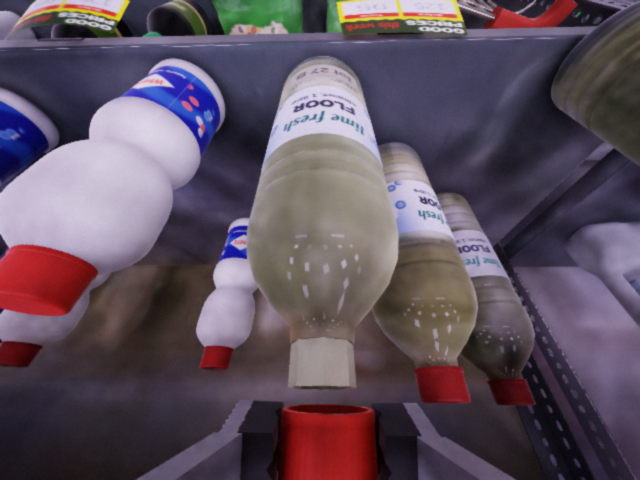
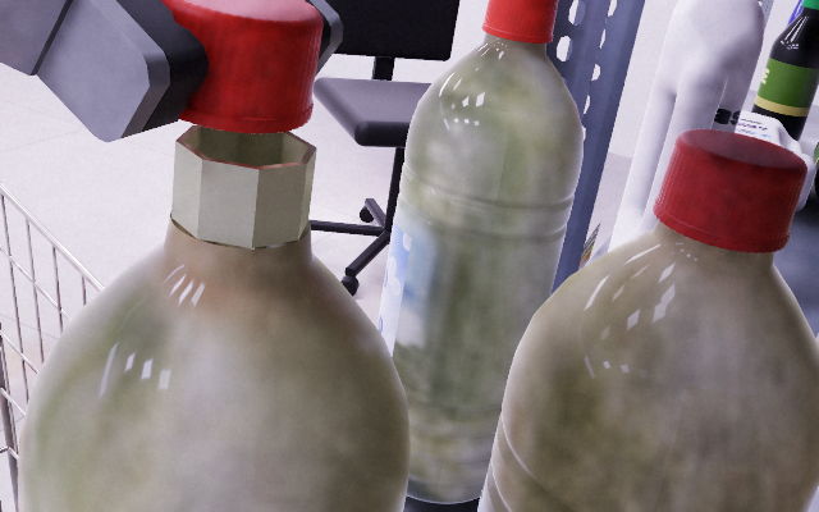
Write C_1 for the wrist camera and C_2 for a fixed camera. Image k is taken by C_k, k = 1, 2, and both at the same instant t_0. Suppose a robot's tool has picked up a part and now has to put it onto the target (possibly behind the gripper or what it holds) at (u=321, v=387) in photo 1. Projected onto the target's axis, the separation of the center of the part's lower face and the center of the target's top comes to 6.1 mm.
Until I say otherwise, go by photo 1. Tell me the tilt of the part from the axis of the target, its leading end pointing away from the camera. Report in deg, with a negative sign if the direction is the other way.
-5
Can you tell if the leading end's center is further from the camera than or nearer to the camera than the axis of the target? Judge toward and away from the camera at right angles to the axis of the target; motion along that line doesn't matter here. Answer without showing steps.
Nearer
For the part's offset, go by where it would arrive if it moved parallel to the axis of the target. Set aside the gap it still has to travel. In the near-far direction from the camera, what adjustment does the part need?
Move it farther from the camera.
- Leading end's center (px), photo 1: [327, 408]
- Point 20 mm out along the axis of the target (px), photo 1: [321, 462]
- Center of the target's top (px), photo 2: [247, 144]
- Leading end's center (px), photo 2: [227, 100]
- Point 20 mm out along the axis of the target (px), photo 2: [256, 33]
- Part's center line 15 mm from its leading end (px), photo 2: [238, 19]
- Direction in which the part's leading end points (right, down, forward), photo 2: [-0.22, 0.87, 0.45]
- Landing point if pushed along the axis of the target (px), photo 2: [225, 132]
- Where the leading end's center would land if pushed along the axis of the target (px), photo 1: [327, 386]
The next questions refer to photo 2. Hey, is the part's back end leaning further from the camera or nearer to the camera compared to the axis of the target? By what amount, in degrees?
Nearer, 3 deg
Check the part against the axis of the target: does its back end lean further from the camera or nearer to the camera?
Nearer
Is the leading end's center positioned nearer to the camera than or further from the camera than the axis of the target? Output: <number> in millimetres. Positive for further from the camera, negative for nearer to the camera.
5
